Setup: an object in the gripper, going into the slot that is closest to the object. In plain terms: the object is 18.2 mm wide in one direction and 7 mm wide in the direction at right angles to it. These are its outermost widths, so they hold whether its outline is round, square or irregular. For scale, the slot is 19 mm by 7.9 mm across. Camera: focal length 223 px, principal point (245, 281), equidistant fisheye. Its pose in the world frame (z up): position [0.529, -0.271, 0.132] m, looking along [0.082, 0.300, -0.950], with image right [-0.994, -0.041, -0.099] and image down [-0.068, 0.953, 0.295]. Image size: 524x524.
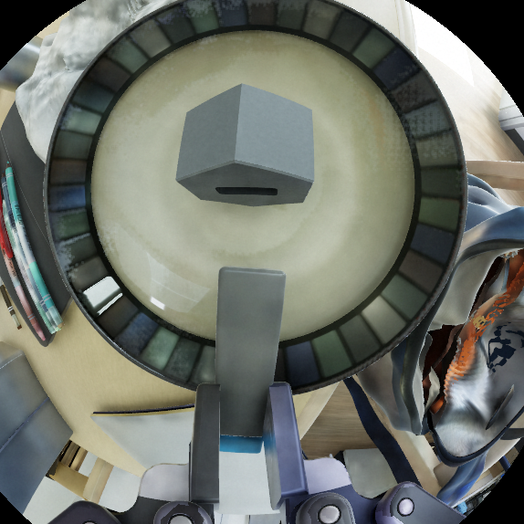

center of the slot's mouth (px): (246, 191)
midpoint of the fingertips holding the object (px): (241, 401)
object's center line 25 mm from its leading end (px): (246, 351)
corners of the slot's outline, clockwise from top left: (213, 187), (277, 188), (277, 195), (219, 194)
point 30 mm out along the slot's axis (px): (240, 287)
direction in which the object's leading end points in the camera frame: [0.07, -0.98, -0.16]
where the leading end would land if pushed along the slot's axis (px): (257, 184)
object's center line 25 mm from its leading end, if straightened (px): (247, 353)

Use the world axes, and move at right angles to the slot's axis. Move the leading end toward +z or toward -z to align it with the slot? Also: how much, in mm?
6.5 mm -z

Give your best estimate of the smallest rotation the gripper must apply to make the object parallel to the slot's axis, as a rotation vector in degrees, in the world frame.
[3, 0, 1]

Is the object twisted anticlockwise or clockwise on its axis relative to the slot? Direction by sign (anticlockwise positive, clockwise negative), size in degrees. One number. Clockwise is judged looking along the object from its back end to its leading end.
-7

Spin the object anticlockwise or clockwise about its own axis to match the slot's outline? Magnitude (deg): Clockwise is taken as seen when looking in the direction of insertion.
7° anticlockwise

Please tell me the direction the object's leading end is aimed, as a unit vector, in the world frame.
[-0.01, -0.99, -0.15]

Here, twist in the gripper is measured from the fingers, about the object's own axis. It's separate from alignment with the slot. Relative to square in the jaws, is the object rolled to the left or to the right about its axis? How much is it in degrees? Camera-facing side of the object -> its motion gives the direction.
5° left

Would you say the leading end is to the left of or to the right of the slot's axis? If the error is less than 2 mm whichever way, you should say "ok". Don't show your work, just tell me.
right

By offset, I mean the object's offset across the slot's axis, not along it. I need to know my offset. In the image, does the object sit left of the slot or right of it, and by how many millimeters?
Right of it, 3.1 mm

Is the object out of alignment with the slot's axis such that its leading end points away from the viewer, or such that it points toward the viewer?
toward

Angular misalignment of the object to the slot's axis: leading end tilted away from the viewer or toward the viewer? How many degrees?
3° toward

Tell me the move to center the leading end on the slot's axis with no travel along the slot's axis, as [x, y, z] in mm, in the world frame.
[3.6, 1.3, -6.5]

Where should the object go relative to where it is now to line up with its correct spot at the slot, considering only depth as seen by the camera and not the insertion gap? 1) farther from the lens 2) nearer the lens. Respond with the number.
1

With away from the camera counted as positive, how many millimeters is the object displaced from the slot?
-6.9 mm
